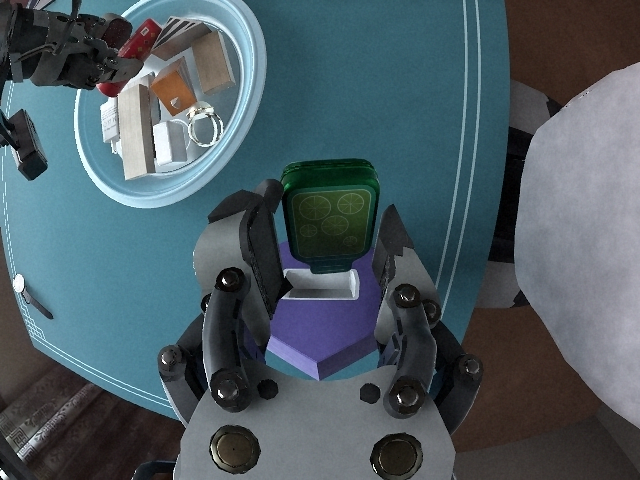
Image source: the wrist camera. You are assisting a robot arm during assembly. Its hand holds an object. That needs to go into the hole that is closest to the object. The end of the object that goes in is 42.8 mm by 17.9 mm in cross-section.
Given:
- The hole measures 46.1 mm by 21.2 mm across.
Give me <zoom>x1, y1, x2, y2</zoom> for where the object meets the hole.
<zoom>190, 120, 420, 350</zoom>
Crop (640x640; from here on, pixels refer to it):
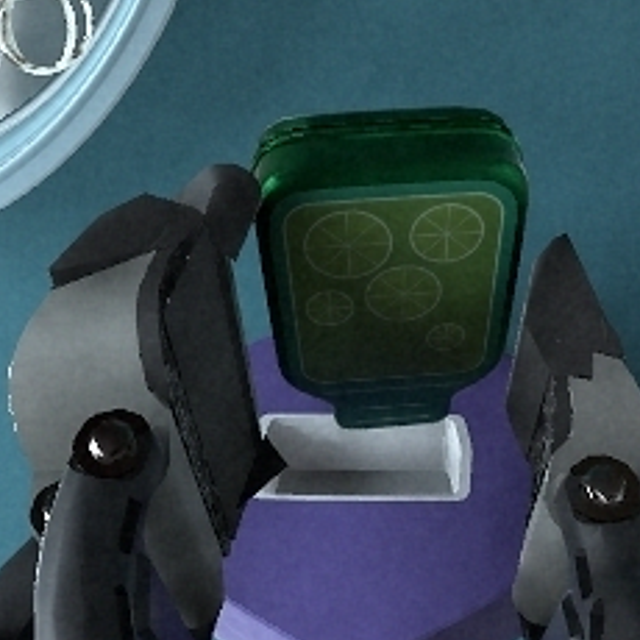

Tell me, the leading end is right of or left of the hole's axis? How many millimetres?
7 mm right

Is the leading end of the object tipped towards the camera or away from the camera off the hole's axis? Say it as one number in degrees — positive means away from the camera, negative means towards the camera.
0.4

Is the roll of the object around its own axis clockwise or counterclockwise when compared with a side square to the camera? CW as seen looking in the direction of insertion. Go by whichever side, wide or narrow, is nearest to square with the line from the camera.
counterclockwise

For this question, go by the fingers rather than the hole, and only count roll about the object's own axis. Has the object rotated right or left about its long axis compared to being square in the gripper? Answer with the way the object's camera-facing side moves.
right

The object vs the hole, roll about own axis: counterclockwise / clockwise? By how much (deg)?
6.0° counterclockwise

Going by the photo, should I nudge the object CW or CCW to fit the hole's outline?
Nudge it 6.0° CW.
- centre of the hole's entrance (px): [360, 455]
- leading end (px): [388, 398]
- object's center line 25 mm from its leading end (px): [388, 315]
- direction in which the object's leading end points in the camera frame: [0.03, 0.66, 0.75]
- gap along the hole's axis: 22 mm
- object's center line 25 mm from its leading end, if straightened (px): [387, 315]
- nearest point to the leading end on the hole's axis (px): [356, 398]
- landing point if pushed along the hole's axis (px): [389, 456]
